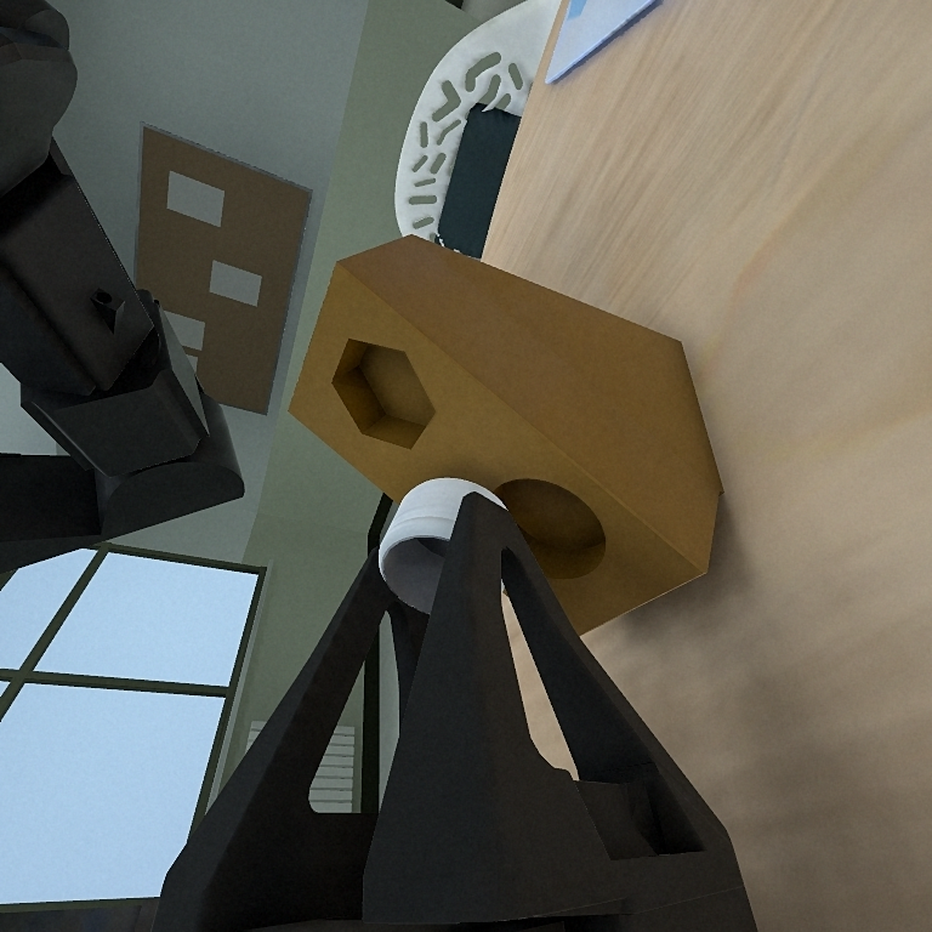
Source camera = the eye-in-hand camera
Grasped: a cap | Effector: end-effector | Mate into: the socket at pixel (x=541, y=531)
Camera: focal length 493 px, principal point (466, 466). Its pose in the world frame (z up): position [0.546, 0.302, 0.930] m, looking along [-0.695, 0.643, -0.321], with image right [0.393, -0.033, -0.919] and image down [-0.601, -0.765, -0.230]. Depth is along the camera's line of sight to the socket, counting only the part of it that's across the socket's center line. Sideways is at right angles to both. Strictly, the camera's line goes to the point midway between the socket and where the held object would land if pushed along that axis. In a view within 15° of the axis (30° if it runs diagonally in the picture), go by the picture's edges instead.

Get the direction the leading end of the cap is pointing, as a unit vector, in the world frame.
[-0.13, 0.94, -0.32]
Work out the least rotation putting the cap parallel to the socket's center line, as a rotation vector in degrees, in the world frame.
[-13, -4, -6]
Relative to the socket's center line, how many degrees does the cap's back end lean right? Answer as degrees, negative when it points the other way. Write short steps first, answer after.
Leading end at (457, 521)
20 mm back along its center line: (439, 574)
If it were straight, that would be at (420, 570)
The difference has a component of 18.8 px right
At about 4.03 px/mm, that's 18.8 / 4.03 = 4.7 mm
Its back end leans asin(4.7 / 20) = 14° that way, so its leading end points left
=> 14
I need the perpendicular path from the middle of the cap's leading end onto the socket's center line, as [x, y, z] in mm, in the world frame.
[8.7, -10.7, -17.3]
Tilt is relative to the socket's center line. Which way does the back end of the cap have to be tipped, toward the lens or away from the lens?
Away from the lens
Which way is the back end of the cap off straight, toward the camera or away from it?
Toward the camera, by 7°.
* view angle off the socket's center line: 46 degrees
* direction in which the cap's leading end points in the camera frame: [0.21, -0.57, 0.80]
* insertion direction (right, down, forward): [0.45, -0.53, 0.72]
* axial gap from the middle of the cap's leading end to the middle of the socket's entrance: 8.0 mm
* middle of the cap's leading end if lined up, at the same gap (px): (531, 550)
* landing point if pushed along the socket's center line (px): (470, 504)
